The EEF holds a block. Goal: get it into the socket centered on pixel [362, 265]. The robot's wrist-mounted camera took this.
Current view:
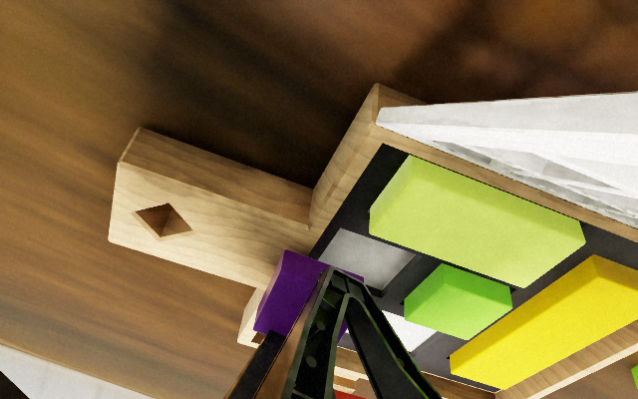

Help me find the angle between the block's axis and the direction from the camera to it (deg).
42 degrees
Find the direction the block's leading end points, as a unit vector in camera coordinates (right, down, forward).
[0.06, -0.52, 0.85]
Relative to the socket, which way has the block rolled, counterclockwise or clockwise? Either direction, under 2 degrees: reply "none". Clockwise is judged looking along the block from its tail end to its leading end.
none
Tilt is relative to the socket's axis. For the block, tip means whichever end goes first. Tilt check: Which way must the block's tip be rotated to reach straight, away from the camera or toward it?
The tip must be rotated 15° toward the camera.
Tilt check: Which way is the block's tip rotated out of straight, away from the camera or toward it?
The tip is rotated 15° away from the camera.
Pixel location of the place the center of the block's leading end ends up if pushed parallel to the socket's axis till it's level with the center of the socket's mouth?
(314, 258)
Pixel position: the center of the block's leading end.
(309, 292)
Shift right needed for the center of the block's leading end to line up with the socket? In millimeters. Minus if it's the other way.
16.7
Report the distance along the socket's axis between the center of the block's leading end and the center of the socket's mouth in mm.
13.5 mm
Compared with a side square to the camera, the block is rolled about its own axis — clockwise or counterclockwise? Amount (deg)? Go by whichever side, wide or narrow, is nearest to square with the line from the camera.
Clockwise, 17 degrees
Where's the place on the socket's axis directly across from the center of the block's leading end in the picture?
(360, 299)
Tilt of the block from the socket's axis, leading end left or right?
Left
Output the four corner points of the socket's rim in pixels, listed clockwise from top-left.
(340, 227), (422, 256), (381, 298), (307, 274)
